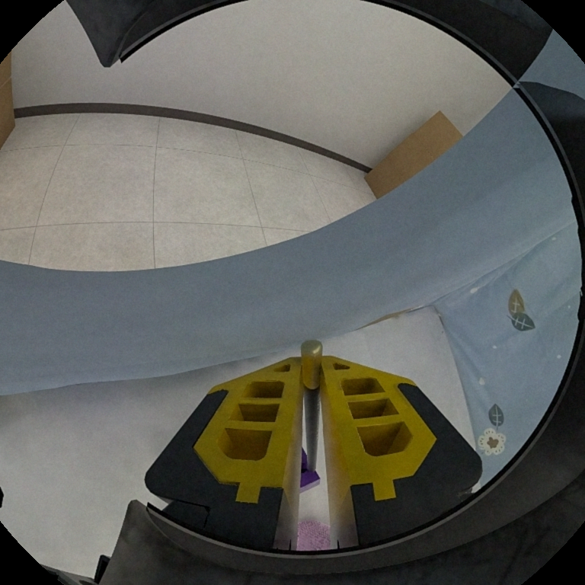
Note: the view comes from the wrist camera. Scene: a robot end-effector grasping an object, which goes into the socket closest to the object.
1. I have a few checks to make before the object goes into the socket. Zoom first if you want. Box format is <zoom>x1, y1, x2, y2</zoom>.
<zoom>250, 410, 350, 510</zoom>
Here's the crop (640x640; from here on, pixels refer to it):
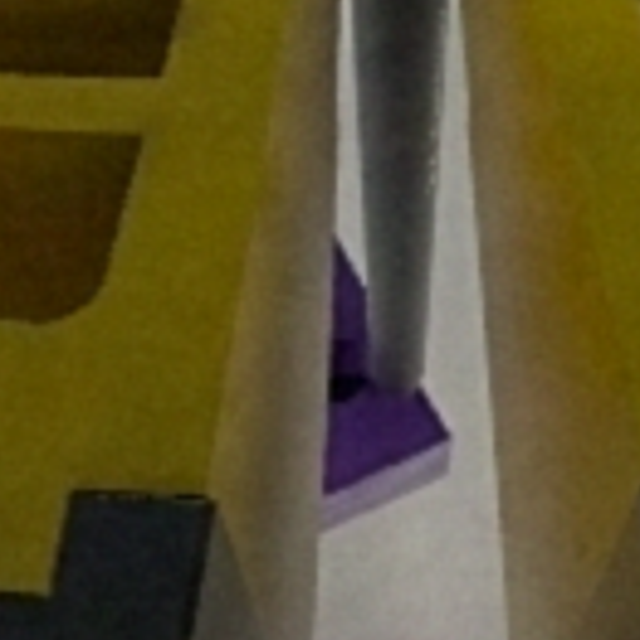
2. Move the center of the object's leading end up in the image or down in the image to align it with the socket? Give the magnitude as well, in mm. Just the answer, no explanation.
2 mm up
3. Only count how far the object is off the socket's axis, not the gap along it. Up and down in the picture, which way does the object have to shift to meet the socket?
Up
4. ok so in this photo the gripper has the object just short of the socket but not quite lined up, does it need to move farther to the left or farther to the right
farther to the left
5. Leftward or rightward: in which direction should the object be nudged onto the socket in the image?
Leftward
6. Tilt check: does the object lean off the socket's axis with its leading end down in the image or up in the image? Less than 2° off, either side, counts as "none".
none
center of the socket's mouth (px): (336, 368)
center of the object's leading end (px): (398, 373)
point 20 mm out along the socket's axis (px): (330, 339)
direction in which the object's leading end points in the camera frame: [0.06, 0.79, 0.61]
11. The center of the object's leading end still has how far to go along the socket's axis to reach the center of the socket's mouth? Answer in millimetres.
Can't tell exactly when looking along the axis: roughly 0 to 17 mm. A side view would help.
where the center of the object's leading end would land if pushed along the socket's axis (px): (398, 379)
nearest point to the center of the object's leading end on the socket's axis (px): (335, 363)
